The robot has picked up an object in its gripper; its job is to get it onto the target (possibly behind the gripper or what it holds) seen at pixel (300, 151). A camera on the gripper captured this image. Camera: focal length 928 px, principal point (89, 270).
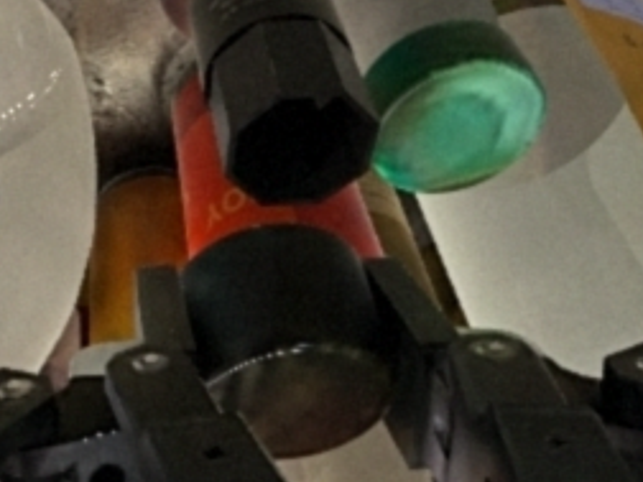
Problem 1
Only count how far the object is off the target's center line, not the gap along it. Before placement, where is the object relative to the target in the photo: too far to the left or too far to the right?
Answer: It's too far to the left.
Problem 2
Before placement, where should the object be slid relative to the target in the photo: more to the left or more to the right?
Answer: It should be slid more to the right.
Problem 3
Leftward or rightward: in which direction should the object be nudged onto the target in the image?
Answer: Rightward
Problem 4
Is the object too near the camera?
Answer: No
